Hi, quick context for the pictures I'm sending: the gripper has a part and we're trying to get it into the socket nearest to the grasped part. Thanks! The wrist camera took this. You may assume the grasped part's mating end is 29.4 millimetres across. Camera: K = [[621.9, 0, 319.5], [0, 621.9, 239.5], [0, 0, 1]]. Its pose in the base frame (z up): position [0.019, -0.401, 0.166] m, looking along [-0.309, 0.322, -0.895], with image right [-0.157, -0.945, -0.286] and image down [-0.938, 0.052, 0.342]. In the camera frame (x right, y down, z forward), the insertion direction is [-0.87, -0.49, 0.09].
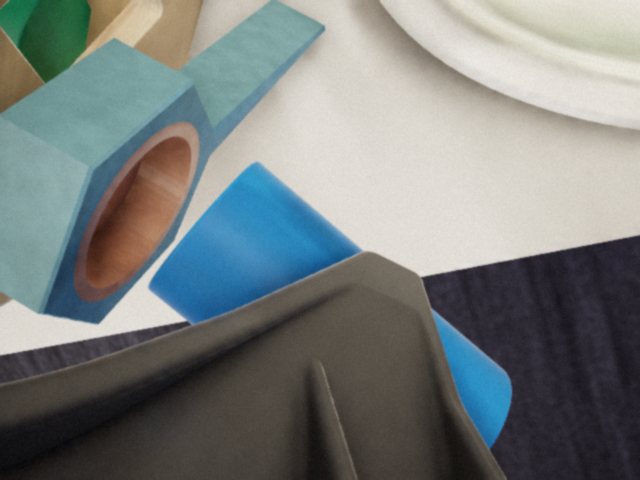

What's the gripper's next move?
Swing the part's back end 10° toward the top of the picture and 12° nearer to the camera, pivoting on its leading end. Shift the part 3.7 mm toward the bottom of the picture and 2.2 mm further from the camera. Then push it straight in.
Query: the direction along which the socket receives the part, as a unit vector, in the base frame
[0.56, 0.83, 0.00]
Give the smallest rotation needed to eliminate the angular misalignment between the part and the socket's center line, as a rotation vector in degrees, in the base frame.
[-4, 3, 15]
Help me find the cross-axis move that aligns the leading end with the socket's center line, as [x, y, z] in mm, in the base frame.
[-3.6, 2.4, 0.1]
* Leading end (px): [202, 223]
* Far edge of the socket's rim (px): [166, 225]
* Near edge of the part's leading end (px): [196, 221]
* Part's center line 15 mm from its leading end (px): [267, 277]
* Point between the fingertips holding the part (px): [334, 312]
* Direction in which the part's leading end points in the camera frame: [-0.76, -0.64, -0.09]
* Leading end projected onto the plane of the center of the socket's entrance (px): [149, 193]
